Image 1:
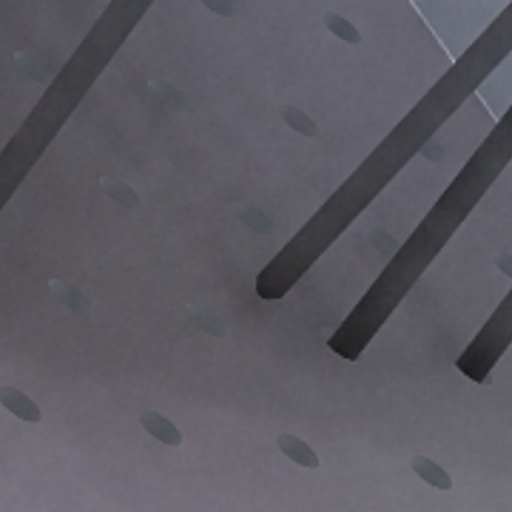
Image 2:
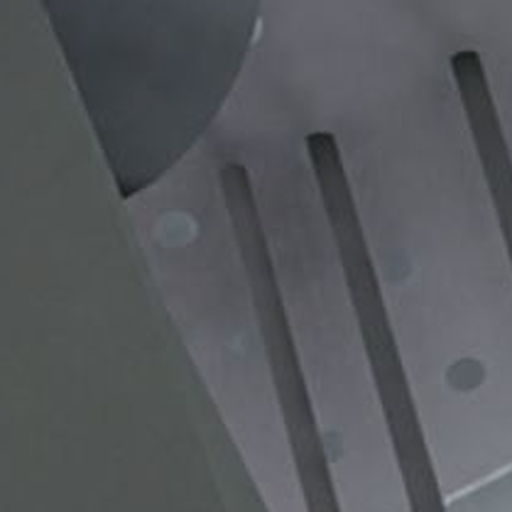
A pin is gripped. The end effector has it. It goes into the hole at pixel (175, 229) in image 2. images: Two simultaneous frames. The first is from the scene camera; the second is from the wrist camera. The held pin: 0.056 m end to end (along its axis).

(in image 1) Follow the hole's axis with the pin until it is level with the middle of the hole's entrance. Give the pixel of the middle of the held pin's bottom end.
(255, 302)
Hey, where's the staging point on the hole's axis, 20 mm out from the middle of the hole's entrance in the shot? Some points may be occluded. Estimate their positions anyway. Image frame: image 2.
(212, 432)
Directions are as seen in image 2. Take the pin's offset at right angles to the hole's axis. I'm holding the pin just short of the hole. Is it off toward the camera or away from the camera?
It's off toward the camera.
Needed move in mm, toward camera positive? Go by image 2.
-4 mm
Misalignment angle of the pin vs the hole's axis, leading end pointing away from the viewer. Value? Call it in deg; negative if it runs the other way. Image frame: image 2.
-7
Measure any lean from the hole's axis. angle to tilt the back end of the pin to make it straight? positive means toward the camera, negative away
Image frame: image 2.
+7°
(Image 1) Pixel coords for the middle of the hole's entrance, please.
(208, 320)
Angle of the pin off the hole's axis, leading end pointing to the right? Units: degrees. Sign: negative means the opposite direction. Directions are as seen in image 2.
-2
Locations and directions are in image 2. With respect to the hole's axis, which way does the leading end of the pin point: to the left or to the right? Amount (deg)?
2 deg left
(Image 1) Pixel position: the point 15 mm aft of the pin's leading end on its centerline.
(440, 102)
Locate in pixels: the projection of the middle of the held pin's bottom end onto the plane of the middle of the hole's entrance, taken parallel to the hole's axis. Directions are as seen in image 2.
(229, 161)
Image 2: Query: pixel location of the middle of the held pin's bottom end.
(230, 167)
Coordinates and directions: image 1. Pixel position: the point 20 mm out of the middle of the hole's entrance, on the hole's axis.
(426, 27)
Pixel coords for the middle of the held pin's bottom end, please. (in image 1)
(262, 293)
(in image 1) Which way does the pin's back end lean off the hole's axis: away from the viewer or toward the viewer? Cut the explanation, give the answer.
toward
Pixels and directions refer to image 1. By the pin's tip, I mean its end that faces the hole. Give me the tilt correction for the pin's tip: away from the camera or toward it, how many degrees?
Toward the camera, 5°
